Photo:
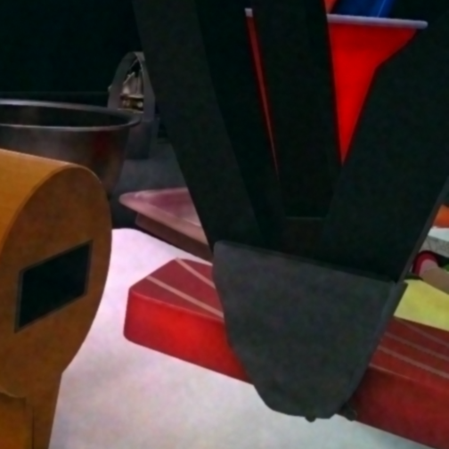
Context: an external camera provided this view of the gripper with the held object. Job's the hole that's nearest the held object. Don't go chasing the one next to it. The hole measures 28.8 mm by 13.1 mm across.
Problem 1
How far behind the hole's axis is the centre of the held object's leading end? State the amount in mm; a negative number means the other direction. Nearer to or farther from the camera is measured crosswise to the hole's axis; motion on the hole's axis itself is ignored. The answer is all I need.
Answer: +0.4
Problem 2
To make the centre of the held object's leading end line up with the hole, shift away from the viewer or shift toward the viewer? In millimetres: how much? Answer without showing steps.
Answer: 0.4 mm toward
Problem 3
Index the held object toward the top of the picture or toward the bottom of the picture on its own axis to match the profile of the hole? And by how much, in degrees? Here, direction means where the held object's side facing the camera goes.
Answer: 3° up
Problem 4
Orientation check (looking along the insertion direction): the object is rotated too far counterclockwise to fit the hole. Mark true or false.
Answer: True
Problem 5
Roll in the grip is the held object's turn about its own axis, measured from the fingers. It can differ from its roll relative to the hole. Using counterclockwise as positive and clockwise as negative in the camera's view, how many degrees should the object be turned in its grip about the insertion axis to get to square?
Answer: -2°
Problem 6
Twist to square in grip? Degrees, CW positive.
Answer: +2°
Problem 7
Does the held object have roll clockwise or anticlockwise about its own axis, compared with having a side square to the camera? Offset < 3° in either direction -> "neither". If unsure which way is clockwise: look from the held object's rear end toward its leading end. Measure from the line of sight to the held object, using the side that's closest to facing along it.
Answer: Anticlockwise
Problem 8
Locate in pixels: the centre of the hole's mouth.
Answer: (56, 283)
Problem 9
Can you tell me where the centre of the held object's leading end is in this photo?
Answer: (147, 294)
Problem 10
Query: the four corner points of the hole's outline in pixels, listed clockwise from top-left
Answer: (23, 271), (89, 243), (83, 293), (18, 328)
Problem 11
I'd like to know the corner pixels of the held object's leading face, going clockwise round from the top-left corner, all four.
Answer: (124, 288), (175, 255), (168, 299), (118, 336)
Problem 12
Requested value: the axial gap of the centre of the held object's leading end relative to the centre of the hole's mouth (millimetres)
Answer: 21.6
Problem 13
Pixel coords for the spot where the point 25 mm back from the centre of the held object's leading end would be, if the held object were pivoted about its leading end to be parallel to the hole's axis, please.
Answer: (264, 328)
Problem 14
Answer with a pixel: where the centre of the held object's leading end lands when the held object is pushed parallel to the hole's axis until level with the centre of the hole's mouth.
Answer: (61, 269)
